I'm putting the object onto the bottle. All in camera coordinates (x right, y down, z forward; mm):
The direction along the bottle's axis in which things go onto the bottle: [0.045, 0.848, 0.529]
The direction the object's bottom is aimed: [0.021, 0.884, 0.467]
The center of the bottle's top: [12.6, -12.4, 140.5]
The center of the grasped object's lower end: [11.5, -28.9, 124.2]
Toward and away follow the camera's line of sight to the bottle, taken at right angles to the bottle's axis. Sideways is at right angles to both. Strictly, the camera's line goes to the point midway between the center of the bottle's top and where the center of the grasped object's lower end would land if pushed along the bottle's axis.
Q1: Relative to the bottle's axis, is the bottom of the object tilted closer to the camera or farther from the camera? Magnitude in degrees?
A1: Closer, 4°
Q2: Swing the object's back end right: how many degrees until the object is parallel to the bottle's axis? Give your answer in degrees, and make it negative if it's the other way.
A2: -1
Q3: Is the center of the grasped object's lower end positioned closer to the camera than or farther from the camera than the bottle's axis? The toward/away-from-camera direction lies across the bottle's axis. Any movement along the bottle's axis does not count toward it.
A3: Closer
